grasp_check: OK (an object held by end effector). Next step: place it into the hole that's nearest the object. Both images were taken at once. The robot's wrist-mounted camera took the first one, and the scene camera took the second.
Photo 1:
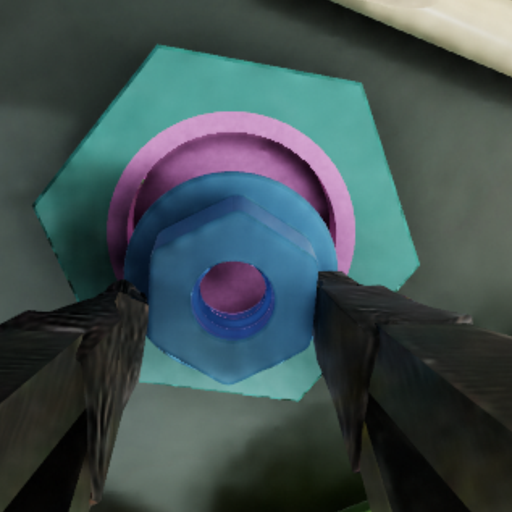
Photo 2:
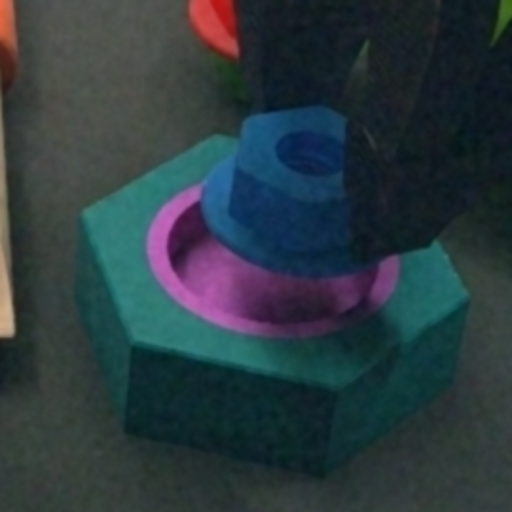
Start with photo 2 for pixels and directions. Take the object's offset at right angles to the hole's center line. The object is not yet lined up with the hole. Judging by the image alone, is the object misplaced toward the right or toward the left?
Toward the right
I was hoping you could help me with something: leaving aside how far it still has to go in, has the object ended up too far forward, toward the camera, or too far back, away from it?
back
